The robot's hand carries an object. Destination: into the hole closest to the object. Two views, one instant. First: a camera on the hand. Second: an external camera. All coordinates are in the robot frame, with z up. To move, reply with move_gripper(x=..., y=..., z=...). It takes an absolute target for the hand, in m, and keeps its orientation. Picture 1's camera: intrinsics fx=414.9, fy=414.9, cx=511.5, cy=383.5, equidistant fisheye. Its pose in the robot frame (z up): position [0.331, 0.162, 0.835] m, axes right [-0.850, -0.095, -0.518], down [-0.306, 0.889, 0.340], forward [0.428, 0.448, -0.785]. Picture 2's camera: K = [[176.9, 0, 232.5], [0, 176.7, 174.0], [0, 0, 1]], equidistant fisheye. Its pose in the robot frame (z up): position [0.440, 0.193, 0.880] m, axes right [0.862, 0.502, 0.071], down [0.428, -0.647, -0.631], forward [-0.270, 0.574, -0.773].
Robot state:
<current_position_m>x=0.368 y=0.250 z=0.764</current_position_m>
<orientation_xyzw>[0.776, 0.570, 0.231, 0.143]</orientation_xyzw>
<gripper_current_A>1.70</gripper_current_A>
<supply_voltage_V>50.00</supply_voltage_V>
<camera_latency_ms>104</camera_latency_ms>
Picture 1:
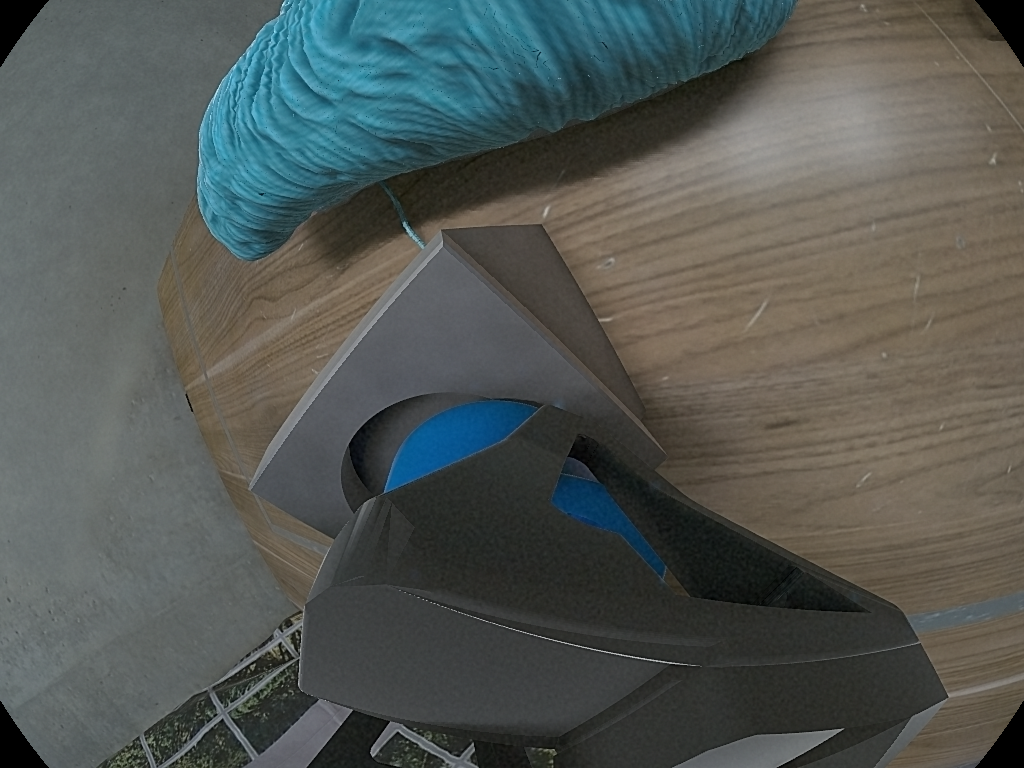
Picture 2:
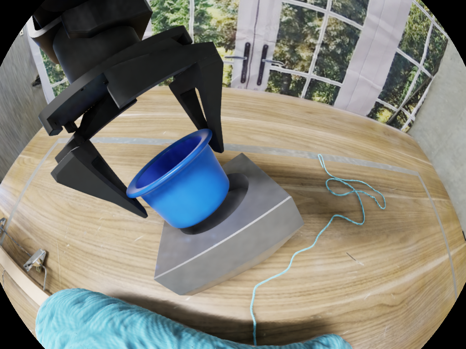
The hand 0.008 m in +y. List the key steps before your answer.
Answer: Now at x=0.368 y=0.250 z=0.764
Move by x=0.000 y=0.008 z=0.000
x: 0.368 + 0.000 = 0.368
y: 0.250 + 0.008 = 0.258
z: 0.764 + 0.000 = 0.764
Answer: move_gripper(x=0.368, y=0.258, z=0.764)
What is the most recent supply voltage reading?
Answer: 50.00 V
